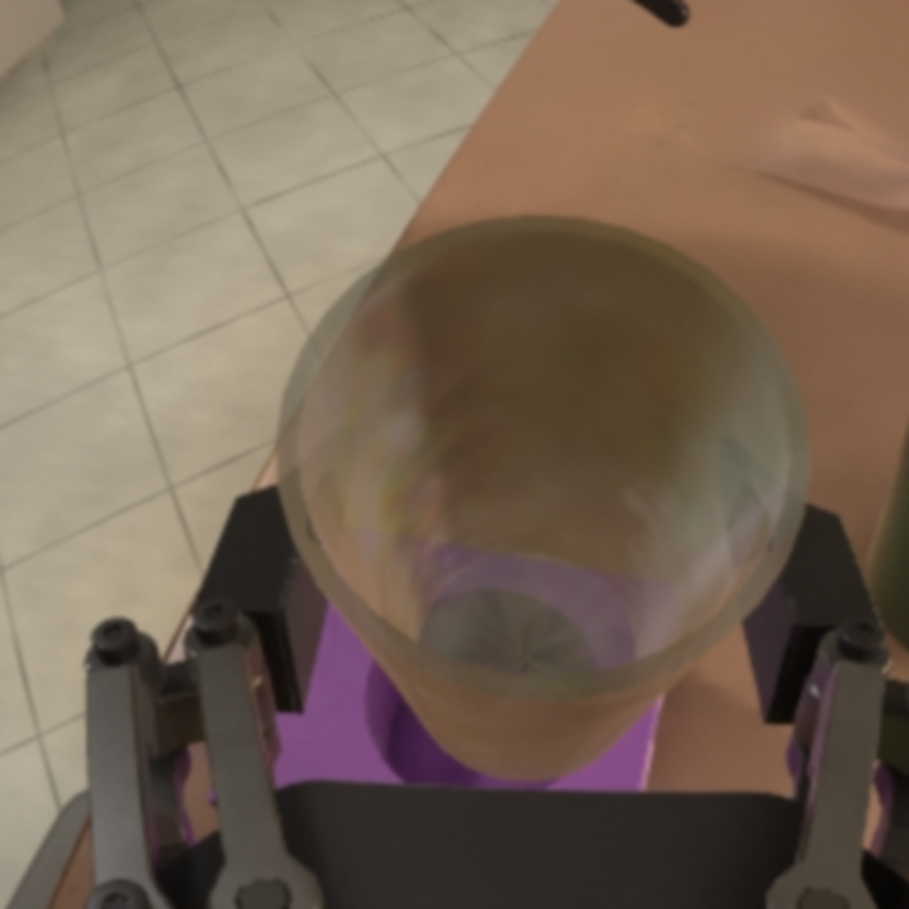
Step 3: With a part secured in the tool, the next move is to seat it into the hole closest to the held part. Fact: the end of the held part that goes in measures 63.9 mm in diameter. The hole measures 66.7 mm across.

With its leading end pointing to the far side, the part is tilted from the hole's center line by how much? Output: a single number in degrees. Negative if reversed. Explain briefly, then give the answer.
If it were straight, the part would be seen about 26° from end-on
It's seen about 13° from end-on
Its top leans 26 - 13 = 13° to the near side, so its leading end points to the far side
So: 13

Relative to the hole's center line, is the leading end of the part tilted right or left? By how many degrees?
left, 2°
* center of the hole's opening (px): (482, 692)
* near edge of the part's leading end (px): (547, 780)
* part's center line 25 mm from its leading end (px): (528, 639)
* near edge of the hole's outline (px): (502, 805)
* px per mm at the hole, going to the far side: 3.3
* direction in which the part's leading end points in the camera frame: [-0.05, 0.36, 0.93]
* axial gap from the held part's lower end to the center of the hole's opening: 20.3 mm
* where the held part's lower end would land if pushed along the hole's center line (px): (530, 695)
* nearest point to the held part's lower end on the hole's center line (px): (474, 660)
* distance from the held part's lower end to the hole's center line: 13.4 mm
